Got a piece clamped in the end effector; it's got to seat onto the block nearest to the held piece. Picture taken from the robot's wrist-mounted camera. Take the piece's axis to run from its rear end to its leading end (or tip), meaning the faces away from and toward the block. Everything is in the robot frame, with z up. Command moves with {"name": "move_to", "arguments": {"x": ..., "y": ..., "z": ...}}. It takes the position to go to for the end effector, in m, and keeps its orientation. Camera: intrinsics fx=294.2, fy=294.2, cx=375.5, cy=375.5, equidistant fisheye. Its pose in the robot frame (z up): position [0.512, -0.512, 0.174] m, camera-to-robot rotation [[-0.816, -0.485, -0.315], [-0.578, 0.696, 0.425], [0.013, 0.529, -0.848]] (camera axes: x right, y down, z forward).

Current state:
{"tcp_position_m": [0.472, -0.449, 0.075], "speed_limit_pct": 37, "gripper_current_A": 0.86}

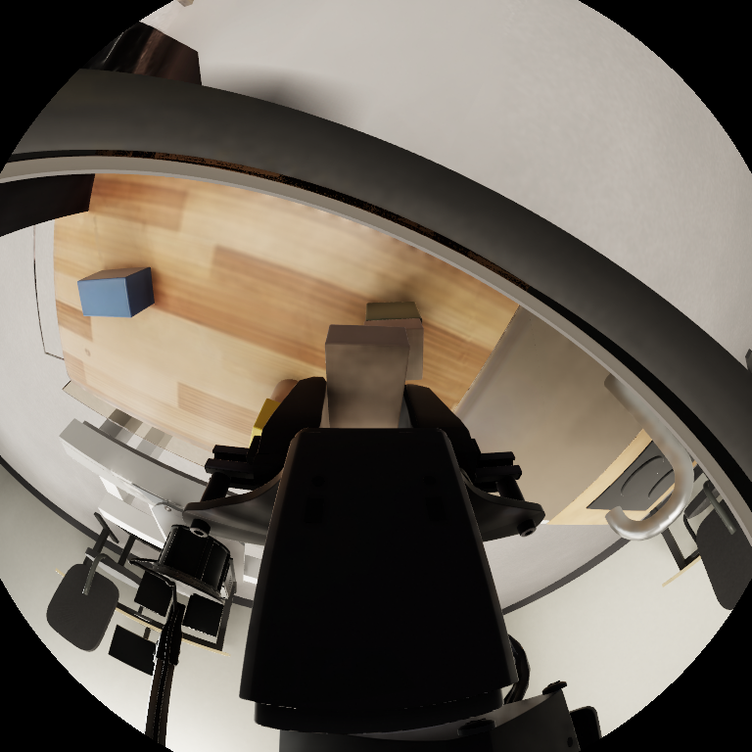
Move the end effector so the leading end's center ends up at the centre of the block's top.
{"name": "move_to", "arguments": {"x": 0.461, "y": -0.458, "z": 0.050}}

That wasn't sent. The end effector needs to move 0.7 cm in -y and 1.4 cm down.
{"name": "move_to", "arguments": {"x": 0.472, "y": -0.456, "z": 0.061}}
